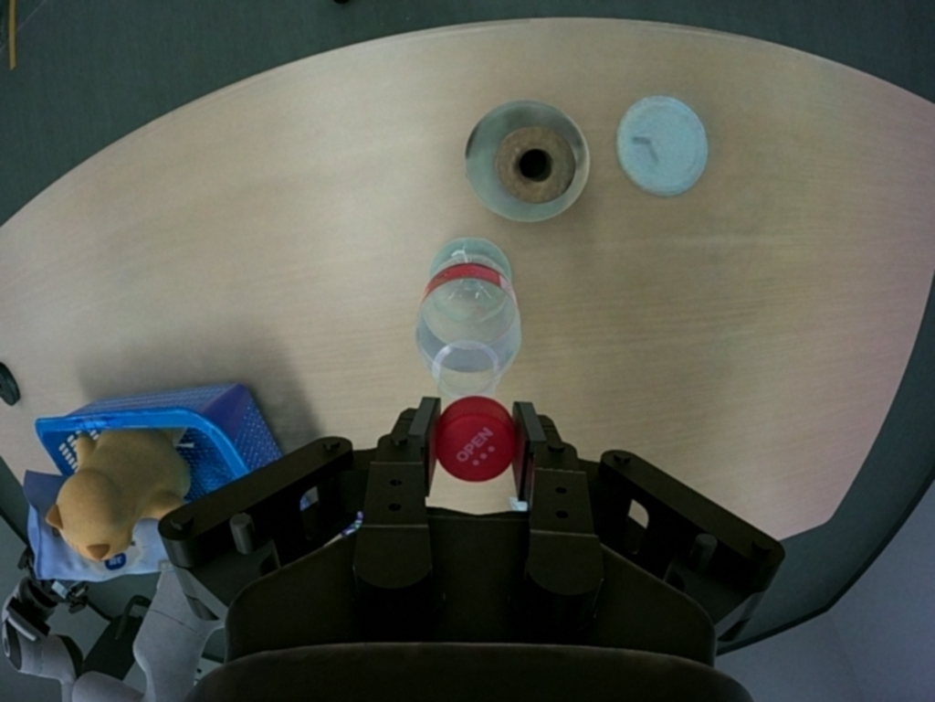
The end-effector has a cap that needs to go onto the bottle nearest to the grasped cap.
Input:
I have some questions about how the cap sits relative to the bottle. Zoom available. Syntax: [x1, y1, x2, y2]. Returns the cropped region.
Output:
[380, 280, 580, 480]
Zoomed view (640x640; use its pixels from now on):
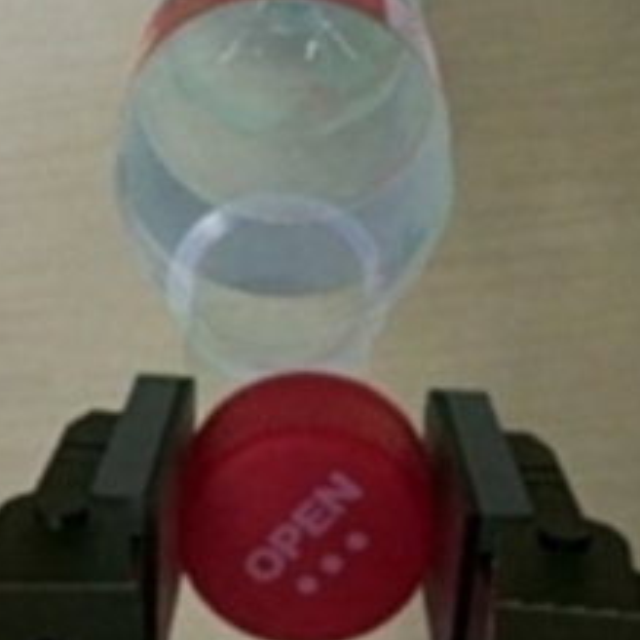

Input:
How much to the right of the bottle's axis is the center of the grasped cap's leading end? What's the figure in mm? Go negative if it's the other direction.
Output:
4

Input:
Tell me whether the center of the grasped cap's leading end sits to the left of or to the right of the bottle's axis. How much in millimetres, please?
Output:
right, 4 mm

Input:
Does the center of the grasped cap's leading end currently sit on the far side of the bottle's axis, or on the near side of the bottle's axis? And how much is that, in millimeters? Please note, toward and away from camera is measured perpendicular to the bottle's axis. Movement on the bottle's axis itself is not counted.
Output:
0 mm

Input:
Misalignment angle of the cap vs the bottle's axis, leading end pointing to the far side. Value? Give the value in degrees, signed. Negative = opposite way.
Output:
13

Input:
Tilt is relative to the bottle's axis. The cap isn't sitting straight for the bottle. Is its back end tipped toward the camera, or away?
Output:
Toward

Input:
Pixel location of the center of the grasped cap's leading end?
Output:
(307, 483)

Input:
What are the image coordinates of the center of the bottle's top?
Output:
(278, 294)

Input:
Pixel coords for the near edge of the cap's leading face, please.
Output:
(310, 370)

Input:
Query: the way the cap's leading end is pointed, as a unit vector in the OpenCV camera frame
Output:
[0.03, -0.29, 0.96]

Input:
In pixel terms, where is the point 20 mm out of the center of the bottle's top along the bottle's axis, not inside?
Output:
(275, 377)

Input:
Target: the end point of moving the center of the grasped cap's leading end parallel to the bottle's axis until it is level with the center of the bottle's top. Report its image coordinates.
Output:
(307, 297)
